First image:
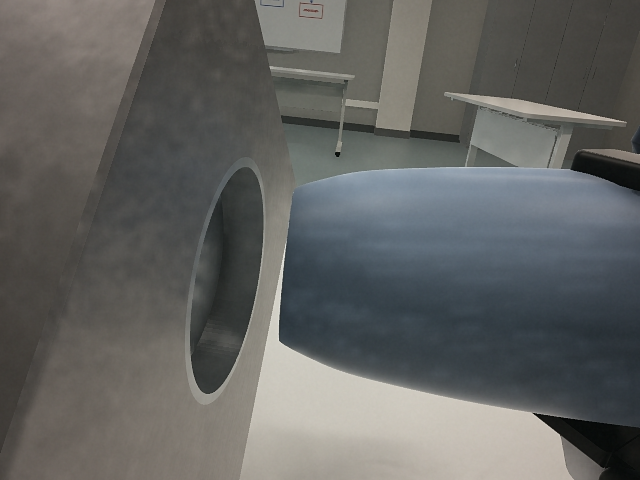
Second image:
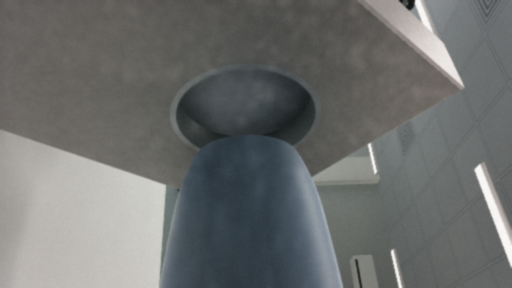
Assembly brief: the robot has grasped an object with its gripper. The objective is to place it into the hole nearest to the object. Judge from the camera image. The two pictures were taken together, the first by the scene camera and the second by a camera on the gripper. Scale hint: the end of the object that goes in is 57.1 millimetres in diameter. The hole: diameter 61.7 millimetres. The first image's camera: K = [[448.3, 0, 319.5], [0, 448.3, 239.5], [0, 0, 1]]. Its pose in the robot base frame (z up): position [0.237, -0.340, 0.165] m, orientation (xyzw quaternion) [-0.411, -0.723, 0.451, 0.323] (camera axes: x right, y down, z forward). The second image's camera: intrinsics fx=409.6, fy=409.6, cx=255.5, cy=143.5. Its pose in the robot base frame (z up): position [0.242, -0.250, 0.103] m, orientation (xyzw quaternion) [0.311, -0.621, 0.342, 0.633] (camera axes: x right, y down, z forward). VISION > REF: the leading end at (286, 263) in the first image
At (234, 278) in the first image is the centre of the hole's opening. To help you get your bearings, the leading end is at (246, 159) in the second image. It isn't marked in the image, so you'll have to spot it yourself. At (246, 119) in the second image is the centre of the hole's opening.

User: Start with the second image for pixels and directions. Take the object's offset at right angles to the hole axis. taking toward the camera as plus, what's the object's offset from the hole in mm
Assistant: -14 mm
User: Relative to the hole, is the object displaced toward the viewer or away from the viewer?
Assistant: Away from the viewer
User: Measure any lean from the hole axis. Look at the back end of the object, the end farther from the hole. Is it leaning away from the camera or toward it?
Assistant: Away
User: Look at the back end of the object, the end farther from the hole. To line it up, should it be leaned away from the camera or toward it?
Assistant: Toward it
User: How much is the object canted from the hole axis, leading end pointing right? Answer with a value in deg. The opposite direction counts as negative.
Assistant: 0
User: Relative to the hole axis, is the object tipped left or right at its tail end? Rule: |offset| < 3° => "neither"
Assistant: neither
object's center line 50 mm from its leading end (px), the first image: (448, 279)
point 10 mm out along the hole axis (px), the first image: (270, 283)
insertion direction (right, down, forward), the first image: [-0.99, -0.14, 0.09]
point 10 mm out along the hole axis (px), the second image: (246, 137)
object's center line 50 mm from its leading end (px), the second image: (250, 271)
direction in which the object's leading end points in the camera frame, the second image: [-0.04, -0.88, 0.48]
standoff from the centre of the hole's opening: 12 mm
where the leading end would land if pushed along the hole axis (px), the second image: (246, 138)
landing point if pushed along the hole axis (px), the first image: (249, 258)
